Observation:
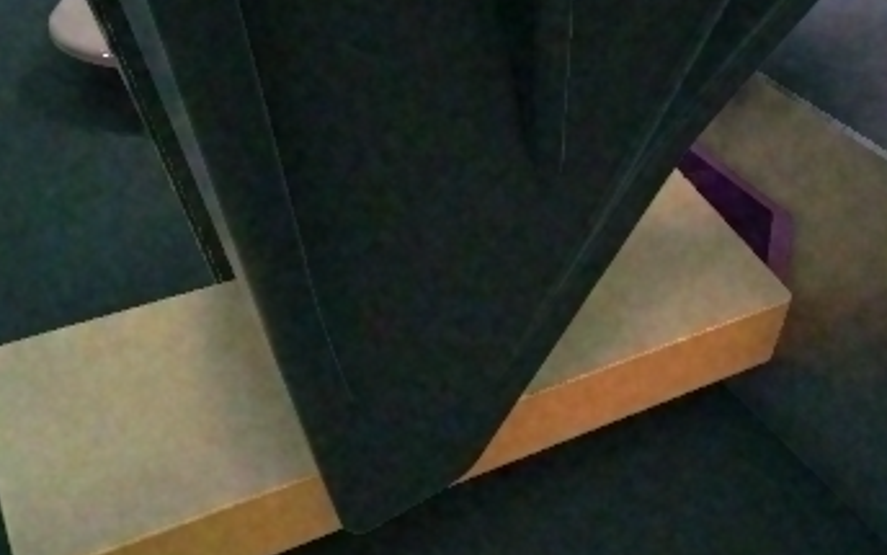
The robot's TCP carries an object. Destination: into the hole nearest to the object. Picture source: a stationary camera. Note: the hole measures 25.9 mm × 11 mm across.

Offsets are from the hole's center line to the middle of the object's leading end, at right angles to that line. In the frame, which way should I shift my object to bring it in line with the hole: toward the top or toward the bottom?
top
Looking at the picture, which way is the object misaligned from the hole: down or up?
Down
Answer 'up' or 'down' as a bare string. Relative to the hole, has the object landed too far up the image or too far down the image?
down
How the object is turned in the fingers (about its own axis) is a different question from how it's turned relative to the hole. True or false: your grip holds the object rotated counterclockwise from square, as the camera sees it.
False
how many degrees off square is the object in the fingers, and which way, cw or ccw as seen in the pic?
11° cw
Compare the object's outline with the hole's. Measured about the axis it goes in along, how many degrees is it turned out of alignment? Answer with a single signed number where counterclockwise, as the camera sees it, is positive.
-11 degrees
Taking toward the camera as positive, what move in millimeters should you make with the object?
-2.2 mm
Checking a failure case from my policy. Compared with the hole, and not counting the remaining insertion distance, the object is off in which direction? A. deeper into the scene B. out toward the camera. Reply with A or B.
B
